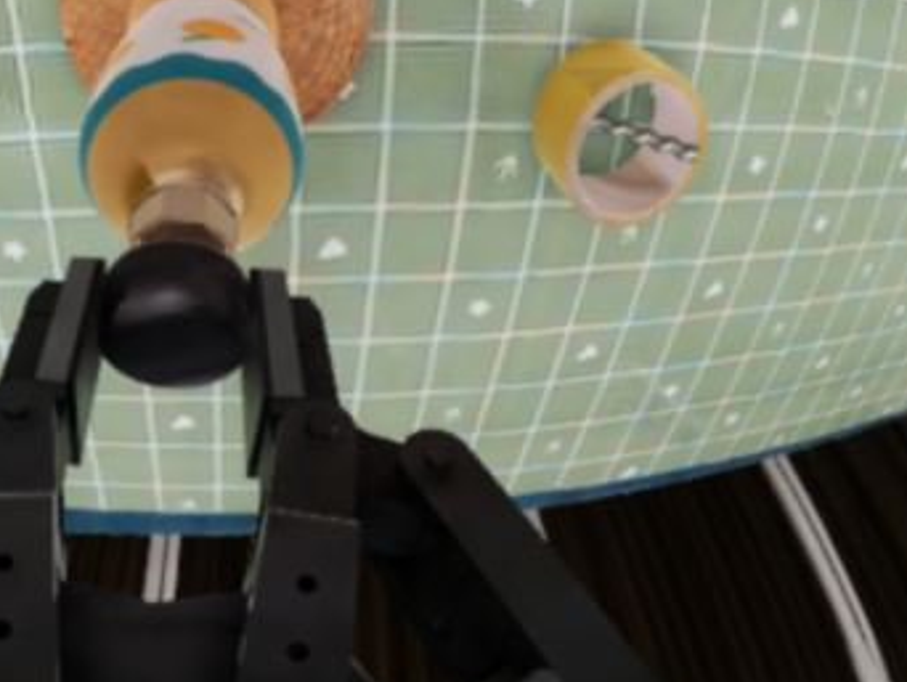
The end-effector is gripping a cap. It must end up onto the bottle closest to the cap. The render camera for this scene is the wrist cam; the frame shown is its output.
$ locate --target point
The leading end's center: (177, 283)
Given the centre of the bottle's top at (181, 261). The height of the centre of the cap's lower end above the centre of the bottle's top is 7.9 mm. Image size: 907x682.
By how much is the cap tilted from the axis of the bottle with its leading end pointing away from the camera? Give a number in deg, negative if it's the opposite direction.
-13.0

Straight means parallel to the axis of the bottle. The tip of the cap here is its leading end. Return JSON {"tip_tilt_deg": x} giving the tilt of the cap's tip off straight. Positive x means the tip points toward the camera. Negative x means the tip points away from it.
{"tip_tilt_deg": 13.0}

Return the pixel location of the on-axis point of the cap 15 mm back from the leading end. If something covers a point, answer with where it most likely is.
(172, 341)

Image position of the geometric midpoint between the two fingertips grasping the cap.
(174, 318)

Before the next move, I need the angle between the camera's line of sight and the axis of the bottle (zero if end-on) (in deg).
34.9 degrees

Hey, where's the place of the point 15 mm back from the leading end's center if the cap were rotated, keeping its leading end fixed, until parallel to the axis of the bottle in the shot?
(172, 330)

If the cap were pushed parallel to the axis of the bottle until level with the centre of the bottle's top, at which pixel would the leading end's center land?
(179, 262)
